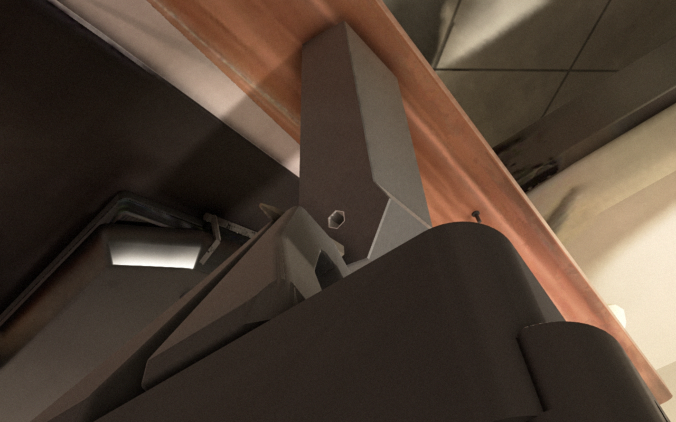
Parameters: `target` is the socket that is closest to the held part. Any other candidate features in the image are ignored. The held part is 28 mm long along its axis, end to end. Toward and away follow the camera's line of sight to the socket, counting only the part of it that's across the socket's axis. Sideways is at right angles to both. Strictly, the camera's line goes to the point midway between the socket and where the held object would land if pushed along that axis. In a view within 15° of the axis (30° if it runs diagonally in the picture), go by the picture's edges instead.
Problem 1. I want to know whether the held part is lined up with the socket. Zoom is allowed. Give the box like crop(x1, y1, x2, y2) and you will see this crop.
crop(230, 170, 410, 350)
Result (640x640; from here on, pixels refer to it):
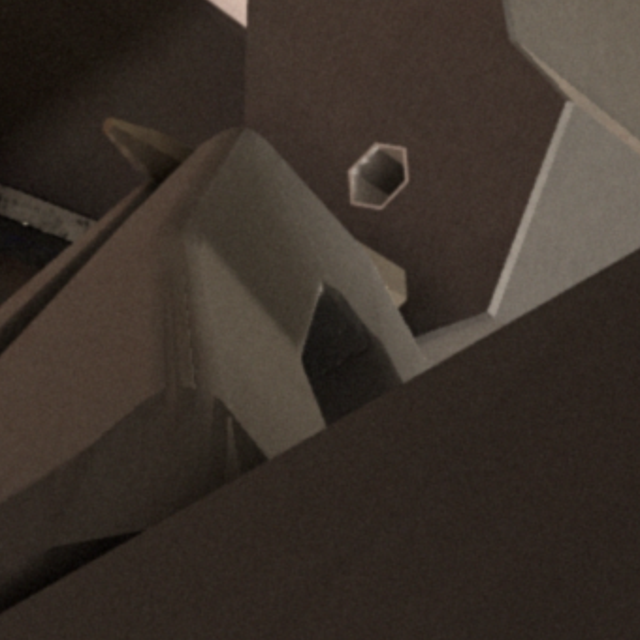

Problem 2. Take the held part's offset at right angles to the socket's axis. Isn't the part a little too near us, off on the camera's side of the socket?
Yes

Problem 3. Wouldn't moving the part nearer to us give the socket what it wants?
No

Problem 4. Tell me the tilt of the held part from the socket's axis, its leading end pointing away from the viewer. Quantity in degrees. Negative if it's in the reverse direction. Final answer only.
-4
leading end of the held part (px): (383, 293)
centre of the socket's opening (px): (378, 176)
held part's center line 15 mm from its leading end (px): (244, 208)
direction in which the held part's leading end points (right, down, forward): [0.60, 0.42, 0.68]
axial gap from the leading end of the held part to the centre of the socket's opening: 3 mm
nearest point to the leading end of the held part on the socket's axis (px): (354, 160)
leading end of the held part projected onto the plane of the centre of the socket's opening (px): (407, 308)
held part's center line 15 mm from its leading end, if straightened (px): (252, 214)
